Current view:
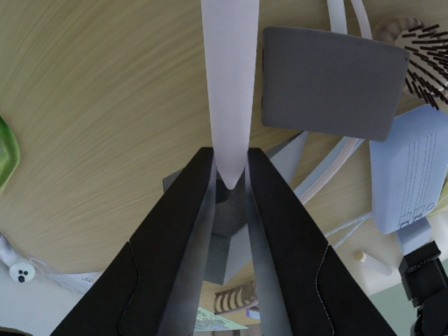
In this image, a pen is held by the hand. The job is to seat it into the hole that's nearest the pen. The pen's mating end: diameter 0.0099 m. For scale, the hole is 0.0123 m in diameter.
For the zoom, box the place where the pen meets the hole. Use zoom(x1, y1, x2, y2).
zoom(190, 120, 310, 240)
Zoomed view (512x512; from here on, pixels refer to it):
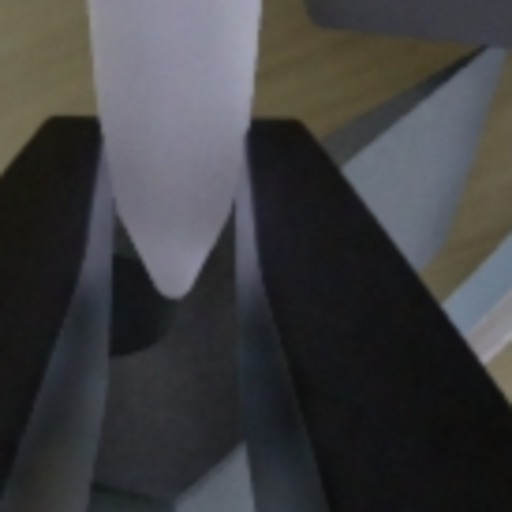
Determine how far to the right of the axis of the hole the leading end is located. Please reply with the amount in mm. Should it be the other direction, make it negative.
5.7
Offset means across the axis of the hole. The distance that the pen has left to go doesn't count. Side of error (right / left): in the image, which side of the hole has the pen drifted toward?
Right
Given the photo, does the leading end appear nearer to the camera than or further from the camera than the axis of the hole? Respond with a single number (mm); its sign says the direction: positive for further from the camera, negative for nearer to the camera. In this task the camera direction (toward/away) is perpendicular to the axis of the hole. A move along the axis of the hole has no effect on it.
0.8
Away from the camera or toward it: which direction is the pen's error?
Away from the camera.
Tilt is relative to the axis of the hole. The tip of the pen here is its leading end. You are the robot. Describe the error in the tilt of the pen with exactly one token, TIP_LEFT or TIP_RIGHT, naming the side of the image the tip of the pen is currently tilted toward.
TIP_RIGHT
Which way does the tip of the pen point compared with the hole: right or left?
Right
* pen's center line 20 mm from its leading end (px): (174,127)
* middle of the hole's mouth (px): (104,302)
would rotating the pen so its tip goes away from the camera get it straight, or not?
no
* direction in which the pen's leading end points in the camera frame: [0.02, 0.58, 0.81]
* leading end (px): (173,282)
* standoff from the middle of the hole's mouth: 2.3 mm
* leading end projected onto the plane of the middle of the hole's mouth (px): (171,301)
